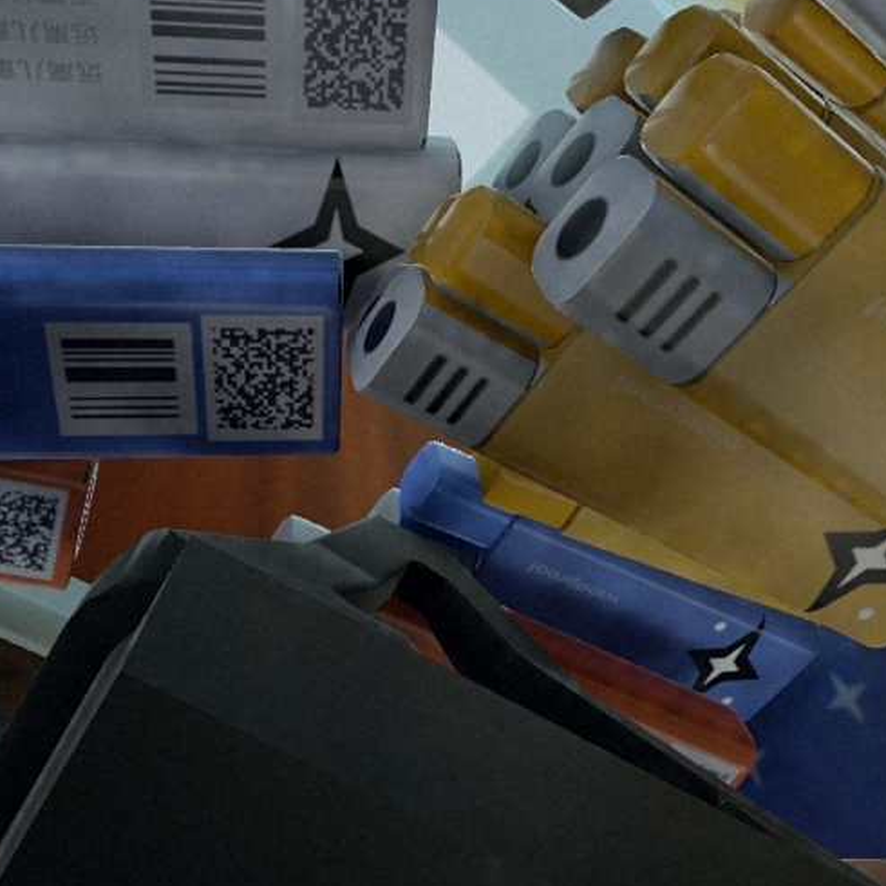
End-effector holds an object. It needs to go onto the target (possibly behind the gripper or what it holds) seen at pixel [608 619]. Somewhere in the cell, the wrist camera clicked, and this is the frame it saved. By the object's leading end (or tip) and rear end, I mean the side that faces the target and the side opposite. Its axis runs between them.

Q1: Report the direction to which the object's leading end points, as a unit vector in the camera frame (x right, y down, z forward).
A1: [-0.12, -0.29, 0.95]
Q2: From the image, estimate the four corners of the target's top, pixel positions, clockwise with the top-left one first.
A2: [436, 477], [830, 648], [742, 729], [354, 585]
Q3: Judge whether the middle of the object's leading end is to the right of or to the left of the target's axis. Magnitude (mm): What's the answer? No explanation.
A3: 21.2 mm left
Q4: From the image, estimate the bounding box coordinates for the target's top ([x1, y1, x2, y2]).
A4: [354, 477, 830, 729]
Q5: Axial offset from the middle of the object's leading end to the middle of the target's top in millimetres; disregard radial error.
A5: 5.3 mm
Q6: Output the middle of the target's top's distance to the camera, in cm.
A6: 15.0 cm
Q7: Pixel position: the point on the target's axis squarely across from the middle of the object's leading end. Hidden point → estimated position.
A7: [619, 646]
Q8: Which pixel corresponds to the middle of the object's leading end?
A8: [485, 667]
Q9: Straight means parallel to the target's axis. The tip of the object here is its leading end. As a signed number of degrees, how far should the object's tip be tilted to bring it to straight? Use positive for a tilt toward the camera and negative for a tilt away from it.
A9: +9°
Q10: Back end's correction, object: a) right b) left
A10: b
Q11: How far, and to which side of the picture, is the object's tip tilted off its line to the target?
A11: 4° to the left
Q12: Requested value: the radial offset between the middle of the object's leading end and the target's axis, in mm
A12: 21.5
